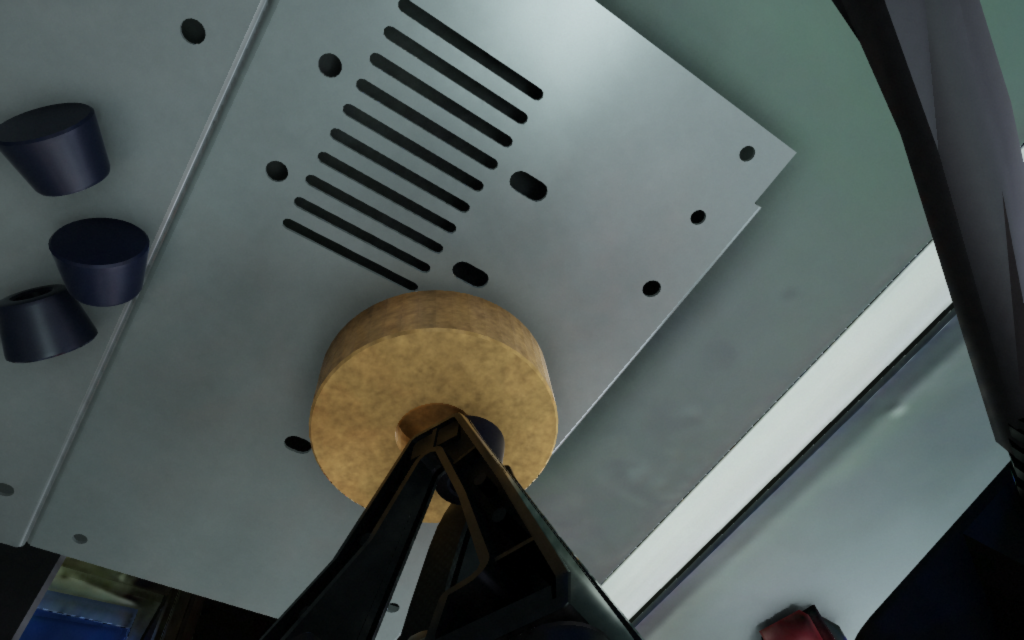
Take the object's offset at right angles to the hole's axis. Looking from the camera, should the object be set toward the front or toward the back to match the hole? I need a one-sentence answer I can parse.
It should be set toward the back.
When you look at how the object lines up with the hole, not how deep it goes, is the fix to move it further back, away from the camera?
Yes
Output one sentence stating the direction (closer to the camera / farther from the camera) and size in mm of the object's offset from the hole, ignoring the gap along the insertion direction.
The object is 2.7 mm closer to the camera.
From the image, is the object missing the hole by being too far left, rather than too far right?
No
